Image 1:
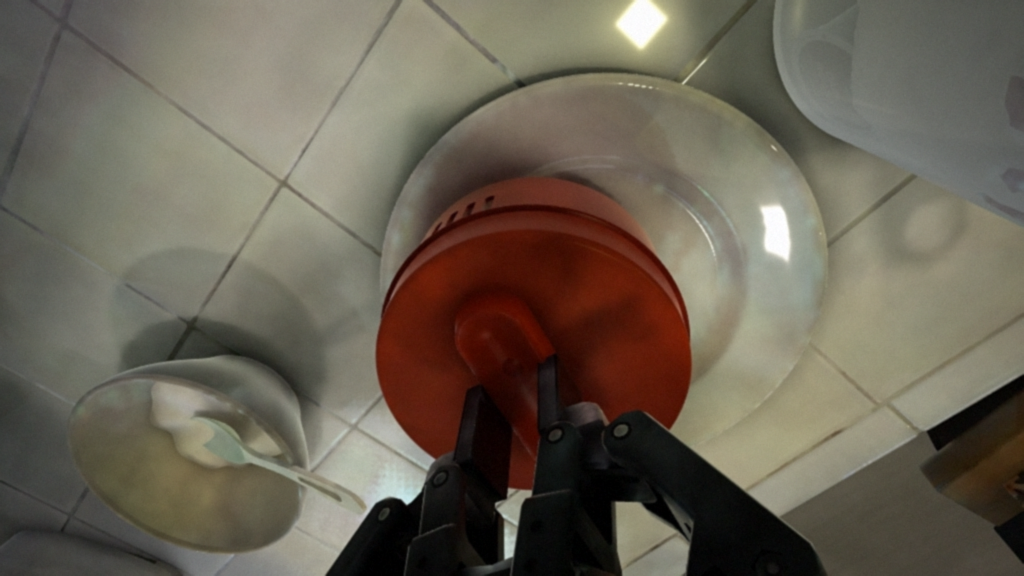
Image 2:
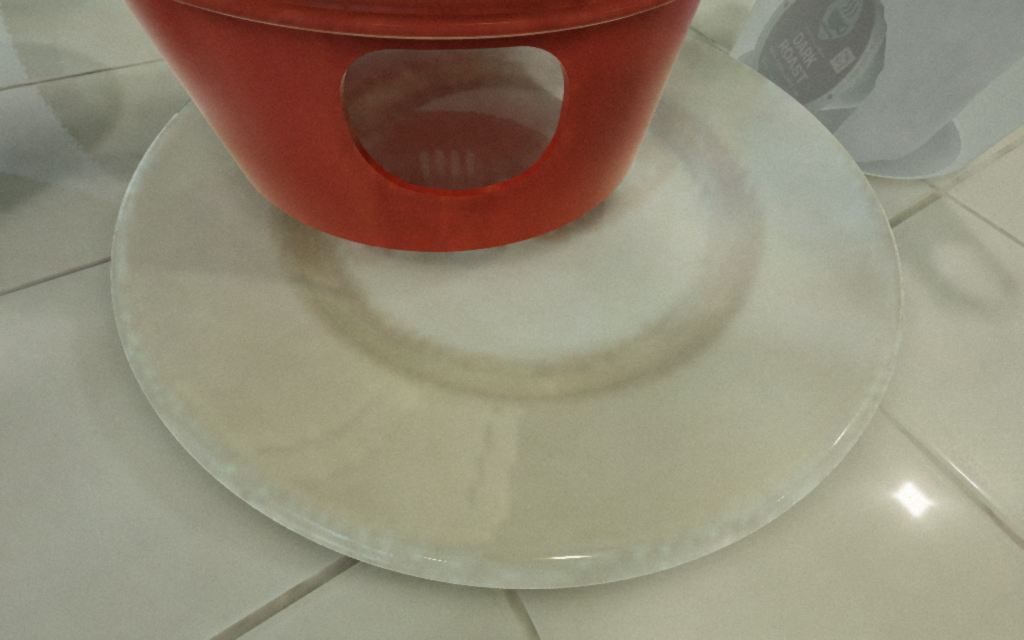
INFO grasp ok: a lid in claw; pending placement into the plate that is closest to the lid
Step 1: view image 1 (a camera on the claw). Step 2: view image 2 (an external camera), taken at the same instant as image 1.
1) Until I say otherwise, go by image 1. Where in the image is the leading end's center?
(535, 300)
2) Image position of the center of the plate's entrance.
(593, 311)
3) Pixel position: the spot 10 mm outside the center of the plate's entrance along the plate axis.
(594, 322)
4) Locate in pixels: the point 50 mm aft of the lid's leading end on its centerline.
(531, 361)
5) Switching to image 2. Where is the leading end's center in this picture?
(446, 99)
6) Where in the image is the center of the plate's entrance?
(524, 155)
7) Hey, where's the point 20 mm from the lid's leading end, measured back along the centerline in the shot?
(438, 20)
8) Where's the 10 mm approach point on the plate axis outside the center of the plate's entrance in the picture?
(527, 123)
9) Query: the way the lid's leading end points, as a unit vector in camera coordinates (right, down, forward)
[-0.06, 0.49, 0.87]
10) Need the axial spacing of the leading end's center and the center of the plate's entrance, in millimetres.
5 mm
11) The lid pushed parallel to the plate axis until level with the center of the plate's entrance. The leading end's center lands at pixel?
(447, 116)
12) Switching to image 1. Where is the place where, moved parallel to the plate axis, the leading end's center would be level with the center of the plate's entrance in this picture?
(535, 295)
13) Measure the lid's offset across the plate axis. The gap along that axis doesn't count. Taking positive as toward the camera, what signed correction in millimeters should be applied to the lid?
-10 mm
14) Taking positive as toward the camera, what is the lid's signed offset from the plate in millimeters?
+10 mm
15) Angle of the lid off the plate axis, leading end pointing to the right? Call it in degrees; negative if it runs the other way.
0
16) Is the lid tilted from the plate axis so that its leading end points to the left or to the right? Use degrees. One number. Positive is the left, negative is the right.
0
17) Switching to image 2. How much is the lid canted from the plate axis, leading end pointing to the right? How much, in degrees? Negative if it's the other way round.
0
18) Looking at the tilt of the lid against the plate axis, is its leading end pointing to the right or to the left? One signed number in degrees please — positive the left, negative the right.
0
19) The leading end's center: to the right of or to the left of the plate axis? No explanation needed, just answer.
Left
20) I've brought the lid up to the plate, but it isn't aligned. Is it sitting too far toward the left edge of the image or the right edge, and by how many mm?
The left edge, 23 mm
